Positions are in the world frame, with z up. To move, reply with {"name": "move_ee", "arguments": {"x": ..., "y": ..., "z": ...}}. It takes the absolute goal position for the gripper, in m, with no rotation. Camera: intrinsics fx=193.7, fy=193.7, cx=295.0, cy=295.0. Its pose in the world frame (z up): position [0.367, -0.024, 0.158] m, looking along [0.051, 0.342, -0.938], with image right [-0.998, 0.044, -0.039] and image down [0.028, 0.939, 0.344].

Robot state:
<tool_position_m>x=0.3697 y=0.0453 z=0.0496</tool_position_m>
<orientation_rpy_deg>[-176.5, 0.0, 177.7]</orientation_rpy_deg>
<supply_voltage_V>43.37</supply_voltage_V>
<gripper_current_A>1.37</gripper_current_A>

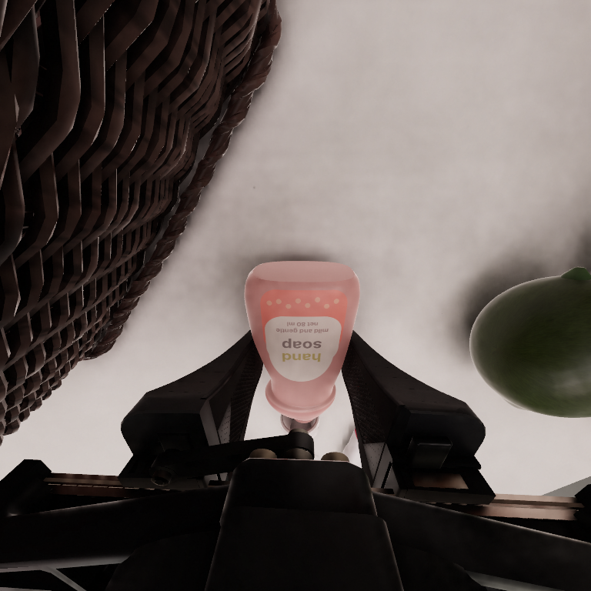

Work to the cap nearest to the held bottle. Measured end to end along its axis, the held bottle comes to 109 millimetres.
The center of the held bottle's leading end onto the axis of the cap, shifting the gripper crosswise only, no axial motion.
{"name": "move_ee", "arguments": {"x": 0.3728, "y": 0.0454, "z": 0.0513}}
